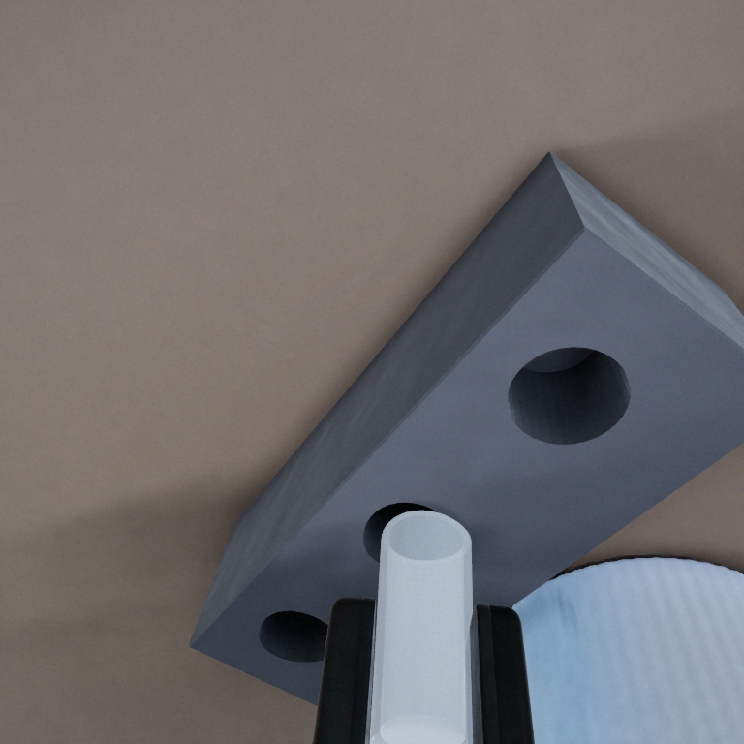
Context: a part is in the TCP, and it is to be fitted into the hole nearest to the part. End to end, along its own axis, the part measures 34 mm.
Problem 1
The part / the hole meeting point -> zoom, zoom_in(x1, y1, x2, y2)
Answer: zoom_in(250, 364, 630, 744)
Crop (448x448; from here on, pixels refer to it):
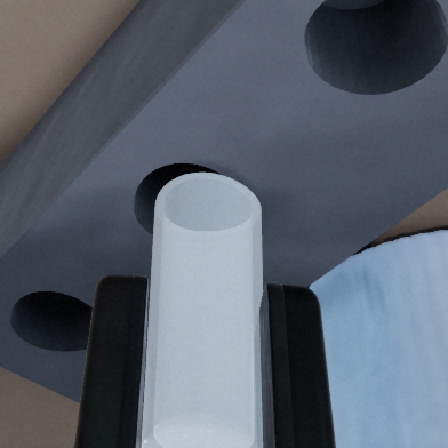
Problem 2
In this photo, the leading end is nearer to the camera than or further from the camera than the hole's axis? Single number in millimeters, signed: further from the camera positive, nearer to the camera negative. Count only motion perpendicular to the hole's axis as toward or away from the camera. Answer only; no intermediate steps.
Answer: -2.5
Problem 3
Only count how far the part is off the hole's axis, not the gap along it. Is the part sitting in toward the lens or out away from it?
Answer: in
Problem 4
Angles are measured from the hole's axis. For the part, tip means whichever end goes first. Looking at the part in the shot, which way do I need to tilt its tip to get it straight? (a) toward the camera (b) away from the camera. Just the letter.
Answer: b
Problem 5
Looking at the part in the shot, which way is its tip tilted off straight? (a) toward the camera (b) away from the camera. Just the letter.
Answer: a
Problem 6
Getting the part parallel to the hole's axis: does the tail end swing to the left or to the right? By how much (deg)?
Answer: Left, 1.3°
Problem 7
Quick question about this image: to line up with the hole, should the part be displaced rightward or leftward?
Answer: It should be displaced leftward.
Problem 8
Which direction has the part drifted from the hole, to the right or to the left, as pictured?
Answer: It has drifted to the right.
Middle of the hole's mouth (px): [189, 206]
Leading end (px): [206, 205]
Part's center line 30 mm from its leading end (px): [202, 417]
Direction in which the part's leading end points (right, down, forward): [0.08, -0.64, 0.76]
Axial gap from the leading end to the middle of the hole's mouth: 2.0 mm
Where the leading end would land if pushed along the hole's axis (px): [207, 195]
